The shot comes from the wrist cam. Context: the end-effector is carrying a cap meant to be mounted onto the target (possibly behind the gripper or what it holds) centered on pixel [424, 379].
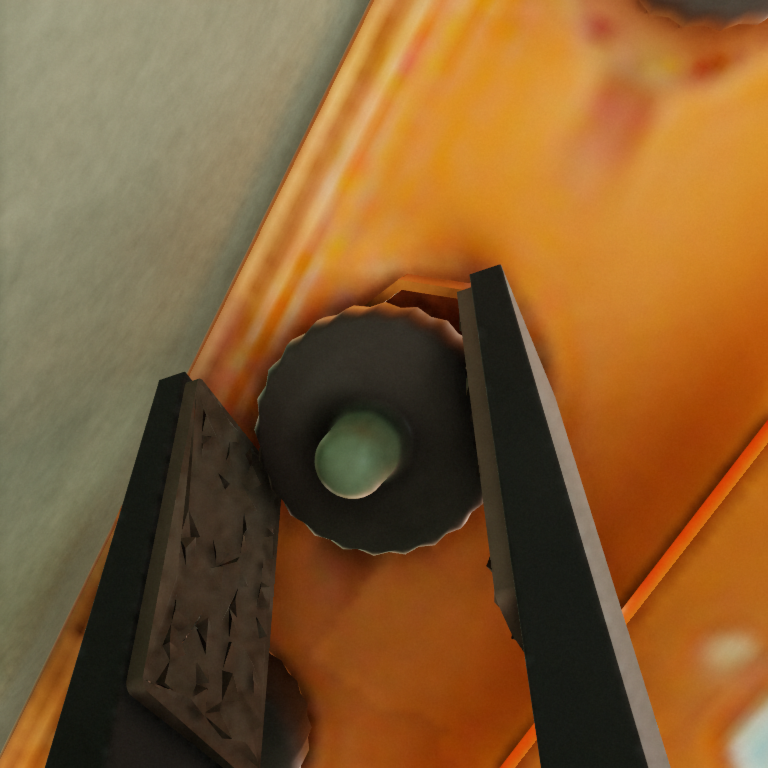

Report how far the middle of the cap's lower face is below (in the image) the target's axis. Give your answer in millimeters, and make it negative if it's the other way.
6.1

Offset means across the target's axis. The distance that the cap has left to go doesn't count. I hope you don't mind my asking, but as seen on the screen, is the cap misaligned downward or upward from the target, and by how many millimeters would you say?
Downward, 6.1 mm

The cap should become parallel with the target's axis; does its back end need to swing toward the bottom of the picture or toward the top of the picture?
down

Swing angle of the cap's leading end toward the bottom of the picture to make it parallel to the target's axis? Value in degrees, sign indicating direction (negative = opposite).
-3

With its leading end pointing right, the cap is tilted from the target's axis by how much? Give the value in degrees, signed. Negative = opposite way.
-1

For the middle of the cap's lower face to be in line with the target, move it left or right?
right

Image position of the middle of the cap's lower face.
(386, 422)

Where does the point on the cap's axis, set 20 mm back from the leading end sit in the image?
(353, 459)

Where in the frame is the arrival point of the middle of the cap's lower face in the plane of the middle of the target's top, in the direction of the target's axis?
(391, 416)

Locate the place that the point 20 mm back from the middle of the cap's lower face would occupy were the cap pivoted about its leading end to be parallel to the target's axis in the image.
(350, 467)
